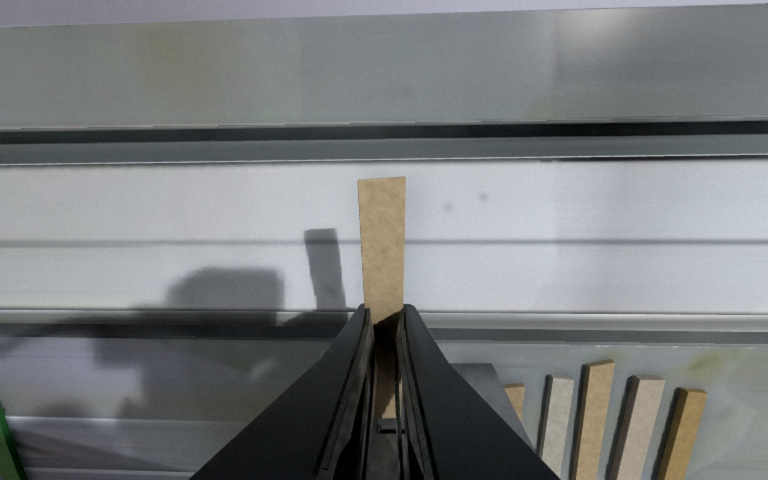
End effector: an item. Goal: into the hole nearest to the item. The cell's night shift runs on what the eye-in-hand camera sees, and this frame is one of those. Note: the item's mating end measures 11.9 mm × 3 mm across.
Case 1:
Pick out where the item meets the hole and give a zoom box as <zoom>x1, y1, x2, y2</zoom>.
<zoom>290, 300, 440, 450</zoom>
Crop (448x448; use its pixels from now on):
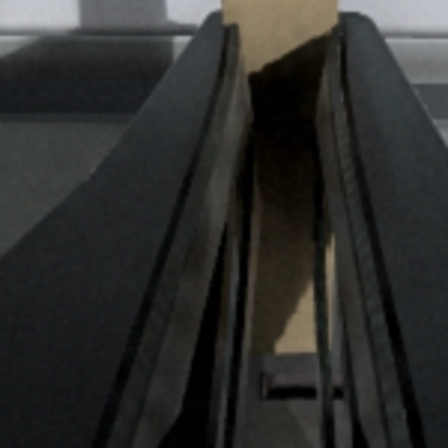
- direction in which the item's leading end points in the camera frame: [0.02, 0.93, 0.36]
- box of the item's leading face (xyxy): [240, 334, 331, 356]
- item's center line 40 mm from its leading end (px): [279, 90]
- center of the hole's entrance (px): [313, 386]

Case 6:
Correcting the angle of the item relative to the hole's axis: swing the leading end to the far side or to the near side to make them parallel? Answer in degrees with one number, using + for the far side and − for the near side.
-7

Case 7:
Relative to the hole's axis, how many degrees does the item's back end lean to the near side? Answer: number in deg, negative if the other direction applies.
7
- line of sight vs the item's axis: 38 deg
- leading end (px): [286, 345]
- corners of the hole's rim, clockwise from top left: [264, 373], [362, 374], [364, 399], [262, 398]

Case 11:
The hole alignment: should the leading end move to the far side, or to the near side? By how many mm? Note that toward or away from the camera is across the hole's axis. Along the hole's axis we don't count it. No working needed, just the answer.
near side, 3.7 mm
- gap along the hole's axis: 2.6 mm
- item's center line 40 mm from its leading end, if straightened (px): [279, 64]
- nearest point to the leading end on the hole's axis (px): [313, 369]
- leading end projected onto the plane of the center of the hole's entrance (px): [286, 361]
